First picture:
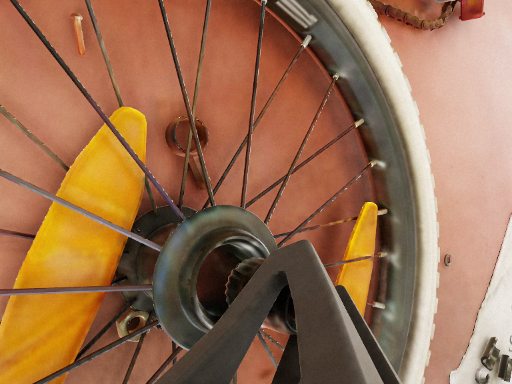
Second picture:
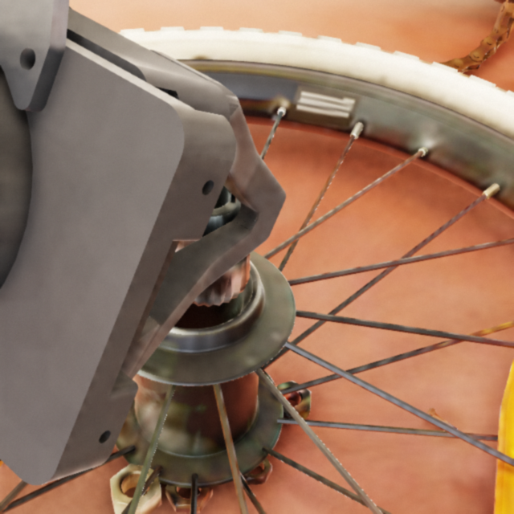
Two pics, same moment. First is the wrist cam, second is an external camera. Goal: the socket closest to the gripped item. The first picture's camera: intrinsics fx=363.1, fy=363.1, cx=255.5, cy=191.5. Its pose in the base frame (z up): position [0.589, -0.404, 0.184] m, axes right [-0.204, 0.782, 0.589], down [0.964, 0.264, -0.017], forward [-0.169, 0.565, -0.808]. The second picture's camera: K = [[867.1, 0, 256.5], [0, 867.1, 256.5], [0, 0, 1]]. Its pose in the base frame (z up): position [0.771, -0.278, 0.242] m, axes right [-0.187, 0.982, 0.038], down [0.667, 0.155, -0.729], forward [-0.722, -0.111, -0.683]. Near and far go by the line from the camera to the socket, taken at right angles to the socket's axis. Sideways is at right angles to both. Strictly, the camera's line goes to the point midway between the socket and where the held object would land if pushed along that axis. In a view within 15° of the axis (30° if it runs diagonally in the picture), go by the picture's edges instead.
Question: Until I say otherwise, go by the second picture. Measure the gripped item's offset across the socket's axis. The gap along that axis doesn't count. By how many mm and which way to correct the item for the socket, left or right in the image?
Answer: 3.6 mm left

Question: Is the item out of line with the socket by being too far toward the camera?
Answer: Yes
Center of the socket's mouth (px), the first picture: x=236, y=282
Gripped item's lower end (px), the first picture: x=248, y=287
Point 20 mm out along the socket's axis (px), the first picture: x=269, y=293
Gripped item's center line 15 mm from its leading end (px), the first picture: x=273, y=295
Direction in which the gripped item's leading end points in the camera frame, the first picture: [-0.59, 0.03, 0.80]
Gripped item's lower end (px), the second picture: x=207, y=280
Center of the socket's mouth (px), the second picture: x=194, y=283
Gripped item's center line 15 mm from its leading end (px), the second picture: x=207, y=240
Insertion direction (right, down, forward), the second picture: [-0.04, 0.73, 0.68]
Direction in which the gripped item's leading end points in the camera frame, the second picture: [-0.04, 0.74, 0.67]
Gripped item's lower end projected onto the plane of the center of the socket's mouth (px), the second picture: x=207, y=287
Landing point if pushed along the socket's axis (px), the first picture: x=244, y=286

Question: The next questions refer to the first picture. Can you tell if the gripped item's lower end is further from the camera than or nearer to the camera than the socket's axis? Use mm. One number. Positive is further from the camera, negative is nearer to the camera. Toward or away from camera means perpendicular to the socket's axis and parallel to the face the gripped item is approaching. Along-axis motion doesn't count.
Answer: 4.0
